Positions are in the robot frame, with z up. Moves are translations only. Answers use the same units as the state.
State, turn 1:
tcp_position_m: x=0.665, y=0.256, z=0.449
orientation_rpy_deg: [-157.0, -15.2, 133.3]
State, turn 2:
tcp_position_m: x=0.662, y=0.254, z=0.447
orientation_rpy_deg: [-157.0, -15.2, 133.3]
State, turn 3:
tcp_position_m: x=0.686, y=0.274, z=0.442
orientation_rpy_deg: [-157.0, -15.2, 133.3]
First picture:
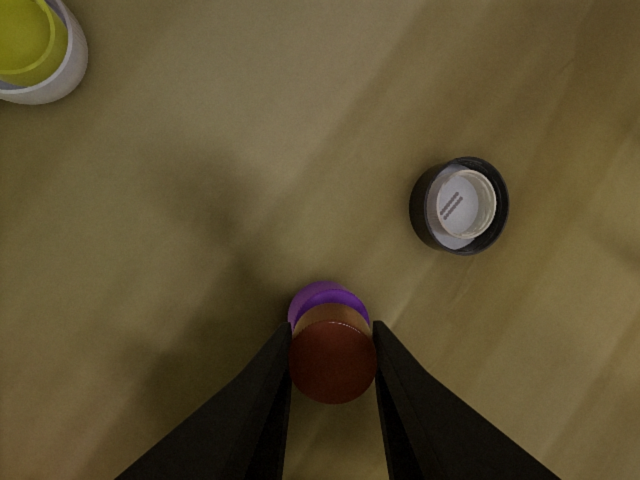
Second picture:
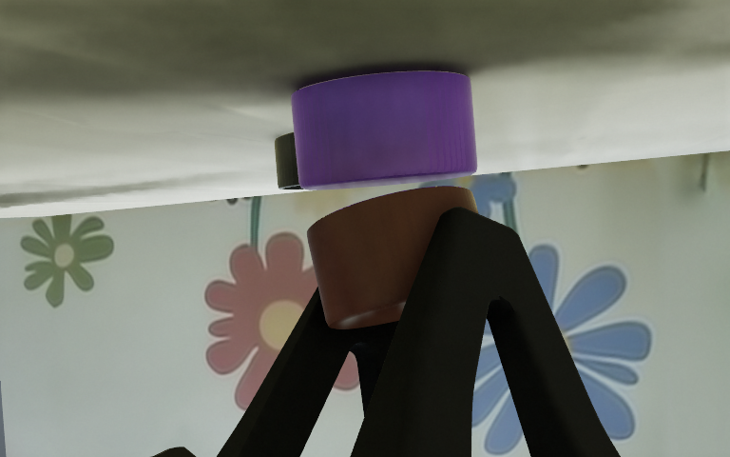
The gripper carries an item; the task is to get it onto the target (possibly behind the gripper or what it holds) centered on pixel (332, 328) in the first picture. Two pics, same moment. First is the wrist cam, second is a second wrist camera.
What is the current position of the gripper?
x=0.686, y=0.274, z=0.442
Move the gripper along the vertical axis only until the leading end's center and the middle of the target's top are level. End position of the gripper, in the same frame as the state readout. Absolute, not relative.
x=0.686, y=0.274, z=0.436
